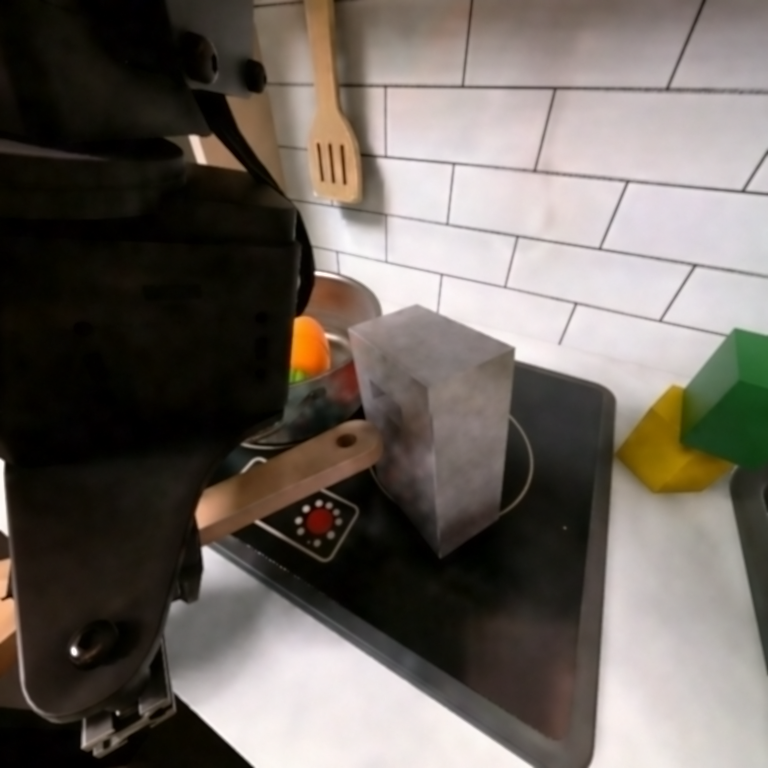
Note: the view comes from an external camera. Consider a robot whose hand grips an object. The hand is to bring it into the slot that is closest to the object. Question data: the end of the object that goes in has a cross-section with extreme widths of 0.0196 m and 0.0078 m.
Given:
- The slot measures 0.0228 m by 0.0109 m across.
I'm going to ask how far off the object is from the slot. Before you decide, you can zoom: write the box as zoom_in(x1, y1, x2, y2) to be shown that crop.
zoom_in(180, 310, 460, 590)
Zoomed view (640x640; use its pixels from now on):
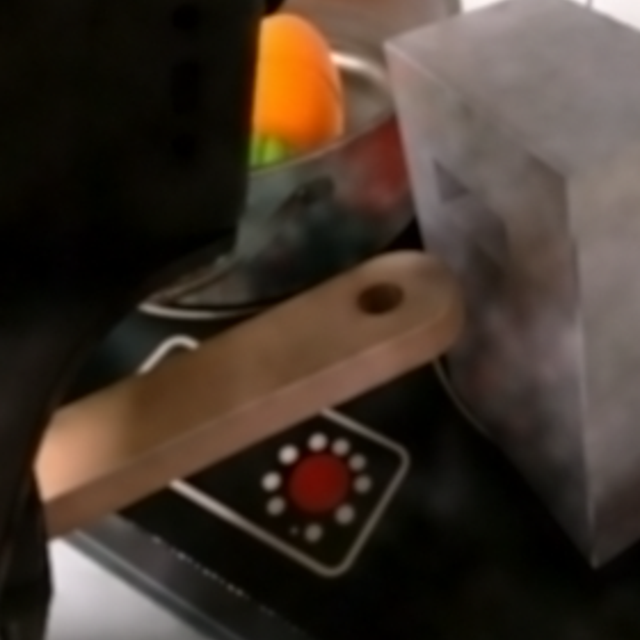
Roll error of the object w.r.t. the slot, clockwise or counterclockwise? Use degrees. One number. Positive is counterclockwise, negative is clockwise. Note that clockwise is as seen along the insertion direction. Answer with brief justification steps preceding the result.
Across its leading end, its midline runs from (450,264) to (456,299)
Matched to the slot, that would run from (450,264) to (455,299)
So it's rolled about 1° counterclockwise
Final answer: 1
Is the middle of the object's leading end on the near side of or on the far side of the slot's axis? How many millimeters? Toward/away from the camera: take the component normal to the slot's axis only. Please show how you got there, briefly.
Leading end at (453,282), slot at (470,213)
Gap along the axis ≈ 4.9 mm
Pushed straight in, it lands at (478,269)
Its miss has a component of 16.7 px to the far side
Scale that way ≈ 2.04 px/mm
Offset = 16.7 / 2.04 = 8.2 mm
Final answer: 8.2 mm to the far side
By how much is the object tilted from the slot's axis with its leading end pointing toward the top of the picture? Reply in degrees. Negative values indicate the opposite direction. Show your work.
Leading end at (453,282)
50 mm back along its center line: (149,428)
If it were straight, that would be at (150,430)
The difference has a component of 2.7 px toward the top of the picture
At about 7.1 px/mm, that's 2.7 / 7.1 = 0.4 mm
Its rear end leans asin(0.4 / 50) = 0° that way
Final answer: 0
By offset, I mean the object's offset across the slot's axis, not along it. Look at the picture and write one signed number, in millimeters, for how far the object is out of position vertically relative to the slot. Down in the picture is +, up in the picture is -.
+8.8 mm
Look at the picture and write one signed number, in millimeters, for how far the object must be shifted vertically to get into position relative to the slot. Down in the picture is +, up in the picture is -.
-8.8 mm
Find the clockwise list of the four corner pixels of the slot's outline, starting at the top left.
(431,155), (505,221), (512,277), (441,207)
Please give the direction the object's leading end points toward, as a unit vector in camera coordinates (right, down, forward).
[0.86, -0.36, 0.37]
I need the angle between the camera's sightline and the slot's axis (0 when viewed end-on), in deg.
70
